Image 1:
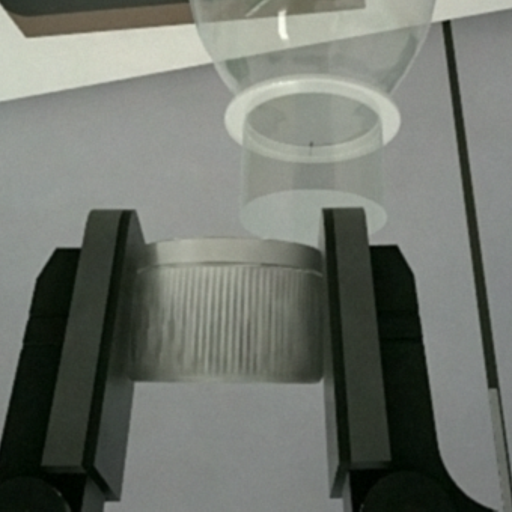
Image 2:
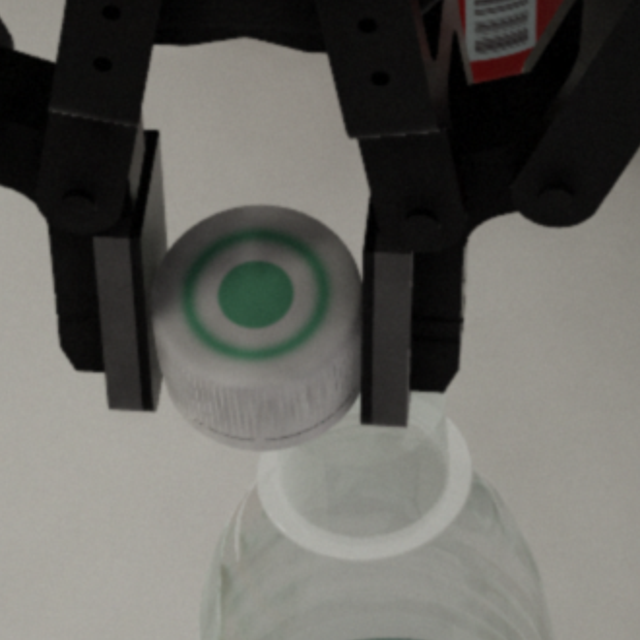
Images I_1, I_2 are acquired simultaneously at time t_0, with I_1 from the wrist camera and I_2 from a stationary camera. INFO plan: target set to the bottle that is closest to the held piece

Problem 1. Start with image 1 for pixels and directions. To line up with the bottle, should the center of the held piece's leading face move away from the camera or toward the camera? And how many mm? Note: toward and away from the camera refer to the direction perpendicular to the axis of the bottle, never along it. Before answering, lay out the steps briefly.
Image 1: leading end at (231, 252), bottle at (312, 219)
Image 2: leading end at (265, 359), bottle at (359, 396)
Let g be the gap along the axis, d the offset away from image 1's camera, and s the offset to the right in image 1
s ≈ -13.5 mm
In image 1 it looks 5.2 mm out along the axis: 0.93 g + 0.37 d + 0.02 s = 5.2
In image 2 it looks 6.2 mm out along the axis: 0.61 g - 0.78 d - 0.11 s = 6.2
Solving: g = 6.3 mm, d = -1.1 mm
So: Away, 1.1 mm

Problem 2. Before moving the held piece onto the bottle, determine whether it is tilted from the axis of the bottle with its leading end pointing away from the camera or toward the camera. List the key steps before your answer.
If it were straight, the held piece would be seen about 71° from end-on
It's seen about 81° from end-on
Its back end leans 81 - 71 = 10° away from the camera, so its leading end points toward the camera
So: Toward
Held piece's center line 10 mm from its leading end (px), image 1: (228, 316)
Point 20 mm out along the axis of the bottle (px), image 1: (313, 342)
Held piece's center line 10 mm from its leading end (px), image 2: (260, 326)
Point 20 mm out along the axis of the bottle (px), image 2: (354, 310)
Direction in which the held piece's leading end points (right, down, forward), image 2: [0.09, 0.42, 0.90]
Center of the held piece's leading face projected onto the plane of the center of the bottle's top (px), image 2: (267, 386)
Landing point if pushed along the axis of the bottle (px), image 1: (233, 215)

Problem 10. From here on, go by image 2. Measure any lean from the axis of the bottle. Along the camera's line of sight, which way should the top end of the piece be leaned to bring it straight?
Away from the camera

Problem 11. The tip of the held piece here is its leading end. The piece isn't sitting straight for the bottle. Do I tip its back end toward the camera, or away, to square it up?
Away
